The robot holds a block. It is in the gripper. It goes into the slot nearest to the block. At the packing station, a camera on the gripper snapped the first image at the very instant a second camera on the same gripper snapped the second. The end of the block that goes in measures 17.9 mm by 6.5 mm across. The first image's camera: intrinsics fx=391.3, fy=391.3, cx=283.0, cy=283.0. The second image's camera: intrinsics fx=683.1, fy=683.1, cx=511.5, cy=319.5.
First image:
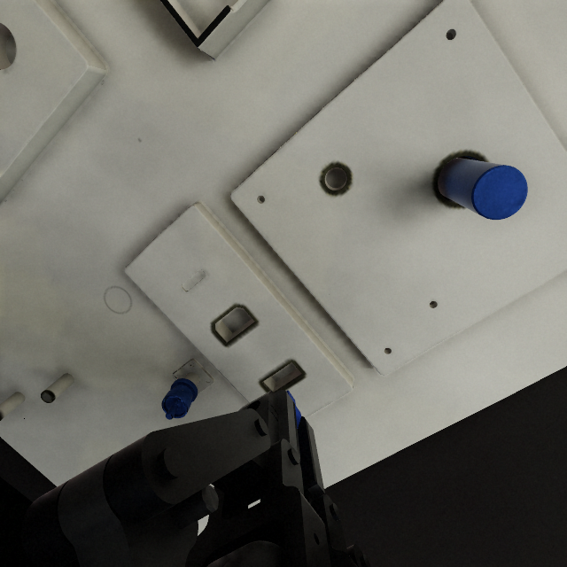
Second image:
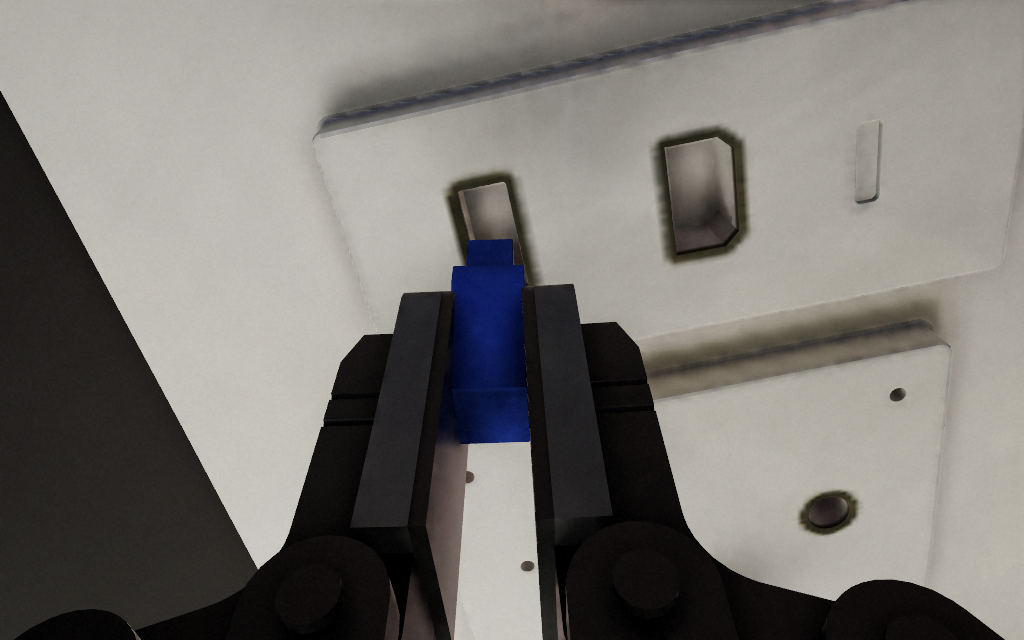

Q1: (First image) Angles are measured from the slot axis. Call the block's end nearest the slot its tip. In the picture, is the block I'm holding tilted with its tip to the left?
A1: Yes
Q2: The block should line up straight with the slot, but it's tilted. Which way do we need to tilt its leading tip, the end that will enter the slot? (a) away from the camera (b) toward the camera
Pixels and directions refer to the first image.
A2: b
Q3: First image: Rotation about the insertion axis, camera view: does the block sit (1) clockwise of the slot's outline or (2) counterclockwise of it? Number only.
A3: 1
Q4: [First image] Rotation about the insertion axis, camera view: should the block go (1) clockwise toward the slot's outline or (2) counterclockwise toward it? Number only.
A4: 2
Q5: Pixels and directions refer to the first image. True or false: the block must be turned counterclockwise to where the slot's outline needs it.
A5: True
